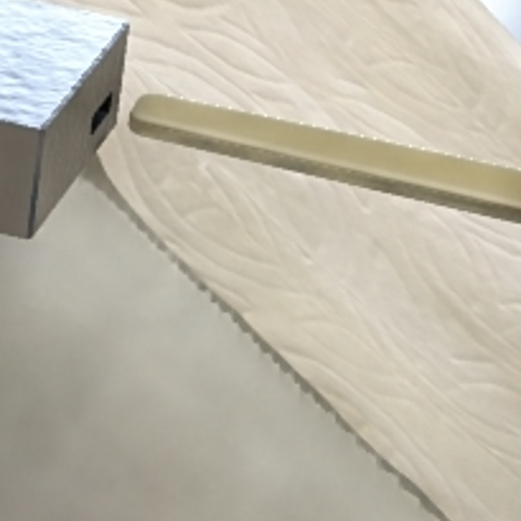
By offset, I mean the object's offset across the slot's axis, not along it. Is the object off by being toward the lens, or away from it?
Away from the lens, 3 mm.
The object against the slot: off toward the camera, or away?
away
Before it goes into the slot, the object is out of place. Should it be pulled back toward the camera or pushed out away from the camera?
Pulled back
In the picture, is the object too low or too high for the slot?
It's too high in the picture.
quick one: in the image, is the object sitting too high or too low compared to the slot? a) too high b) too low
a
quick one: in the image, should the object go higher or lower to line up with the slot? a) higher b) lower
b
